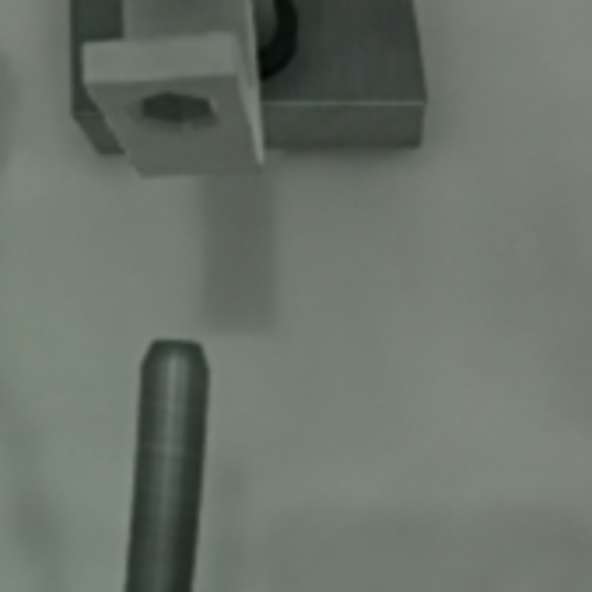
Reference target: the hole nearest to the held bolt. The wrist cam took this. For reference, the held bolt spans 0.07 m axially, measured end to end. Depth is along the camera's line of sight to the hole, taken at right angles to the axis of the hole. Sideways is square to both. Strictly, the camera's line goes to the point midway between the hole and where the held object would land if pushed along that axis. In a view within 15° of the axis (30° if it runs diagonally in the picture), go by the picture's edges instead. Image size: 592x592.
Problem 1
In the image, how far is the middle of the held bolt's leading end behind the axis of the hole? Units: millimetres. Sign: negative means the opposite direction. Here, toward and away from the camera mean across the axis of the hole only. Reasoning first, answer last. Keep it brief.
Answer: Leading end at (176, 341), hole at (173, 113)
Gap along the axis ≈ 29.9 mm
Pushed straight in, it lands at (173, 94)
Its miss has a component of 19.0 px toward the viewer
Scale that way ≈ 3.44 px/mm
Offset = 19.0 / 3.44 = 5.5 mm
Answer: -5.5

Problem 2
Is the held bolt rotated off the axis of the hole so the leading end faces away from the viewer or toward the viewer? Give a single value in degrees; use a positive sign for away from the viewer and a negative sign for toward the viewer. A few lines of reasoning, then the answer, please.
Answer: If it were straight, the held bolt would be seen about 78° from end-on
It's seen about 86° from end-on
Its tail end leans 86 - 78 = 8° away from the viewer, so its leading end points toward the viewer
Answer: -8
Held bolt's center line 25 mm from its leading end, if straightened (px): (166, 568)
